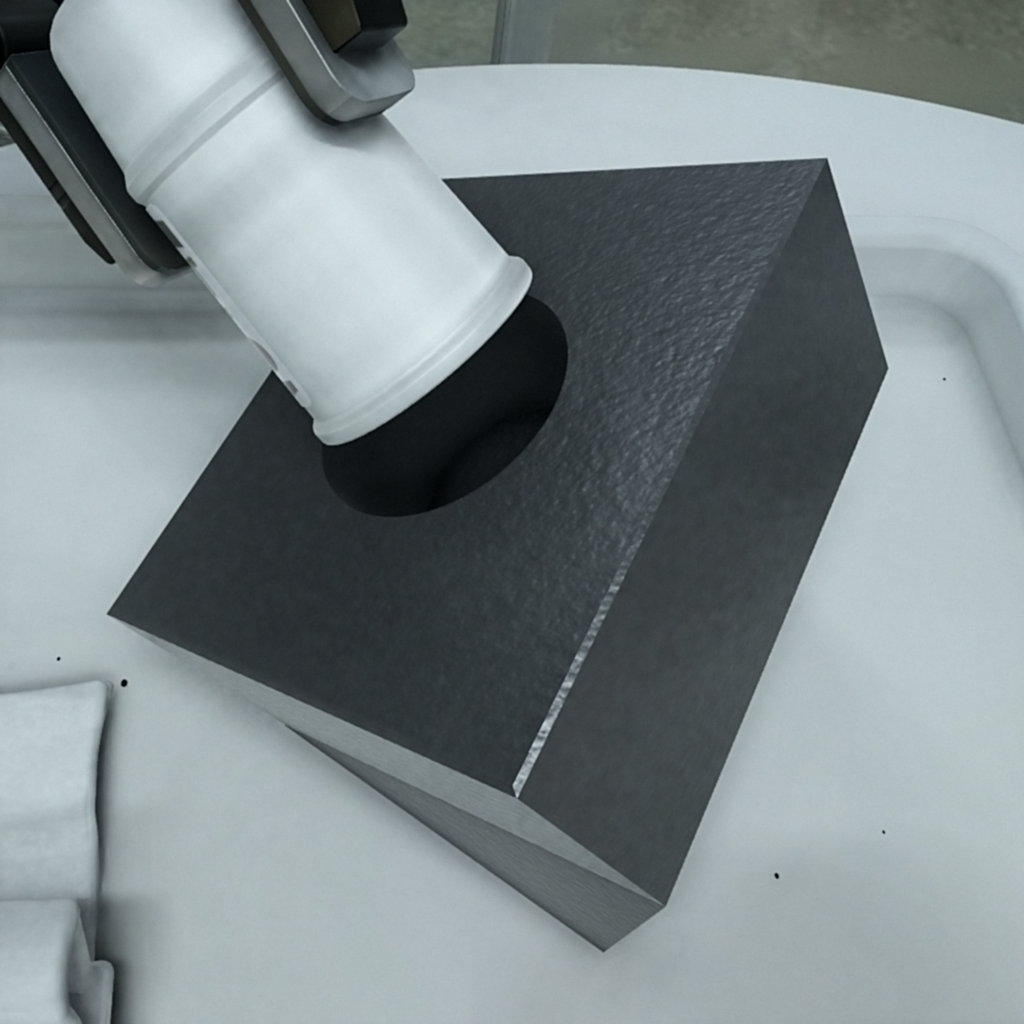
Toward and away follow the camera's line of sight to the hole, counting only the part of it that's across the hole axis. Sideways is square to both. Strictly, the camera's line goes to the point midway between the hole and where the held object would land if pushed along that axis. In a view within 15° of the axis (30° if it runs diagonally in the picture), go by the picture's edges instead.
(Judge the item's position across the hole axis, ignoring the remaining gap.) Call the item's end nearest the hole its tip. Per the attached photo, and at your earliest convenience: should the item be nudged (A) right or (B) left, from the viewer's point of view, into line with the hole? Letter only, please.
B
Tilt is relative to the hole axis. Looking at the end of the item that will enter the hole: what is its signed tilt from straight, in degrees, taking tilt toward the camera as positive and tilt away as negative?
24°
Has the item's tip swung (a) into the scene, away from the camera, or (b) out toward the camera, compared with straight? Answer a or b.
b
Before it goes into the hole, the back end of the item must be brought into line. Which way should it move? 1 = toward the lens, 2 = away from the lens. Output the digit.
1
